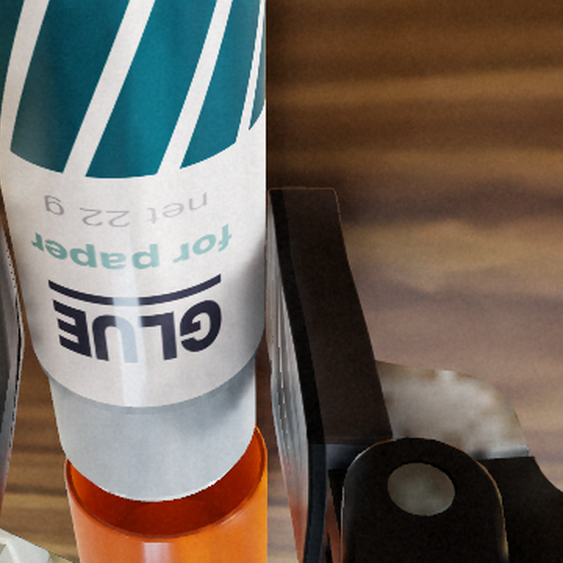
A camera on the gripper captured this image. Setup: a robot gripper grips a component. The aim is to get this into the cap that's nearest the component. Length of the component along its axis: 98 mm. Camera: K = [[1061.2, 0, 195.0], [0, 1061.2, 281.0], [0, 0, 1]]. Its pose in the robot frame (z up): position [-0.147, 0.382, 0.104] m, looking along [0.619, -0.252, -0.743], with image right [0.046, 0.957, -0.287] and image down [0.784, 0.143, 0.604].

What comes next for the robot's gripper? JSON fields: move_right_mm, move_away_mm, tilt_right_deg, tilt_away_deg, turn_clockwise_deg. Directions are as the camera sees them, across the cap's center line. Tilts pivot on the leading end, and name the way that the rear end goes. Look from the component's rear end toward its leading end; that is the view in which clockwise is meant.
{"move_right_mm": 0.5, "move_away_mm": 3.7, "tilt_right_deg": 0, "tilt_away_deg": 3, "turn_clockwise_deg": 0}
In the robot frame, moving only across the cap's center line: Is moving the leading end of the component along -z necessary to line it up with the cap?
Yes
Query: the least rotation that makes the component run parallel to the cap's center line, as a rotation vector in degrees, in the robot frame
[0, -3, 1]
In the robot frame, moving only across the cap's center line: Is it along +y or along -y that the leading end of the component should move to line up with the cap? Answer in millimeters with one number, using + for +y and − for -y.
-1
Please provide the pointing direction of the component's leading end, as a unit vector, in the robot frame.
[1.00, -0.02, -0.05]
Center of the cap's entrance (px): [165, 458]
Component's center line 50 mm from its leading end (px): [123, 87]
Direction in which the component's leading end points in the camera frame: [0.04, 0.75, 0.66]
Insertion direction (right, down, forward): [0.05, 0.78, 0.62]
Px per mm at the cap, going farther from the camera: 5.6
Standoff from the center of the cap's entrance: 9 mm
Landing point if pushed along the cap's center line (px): [163, 479]
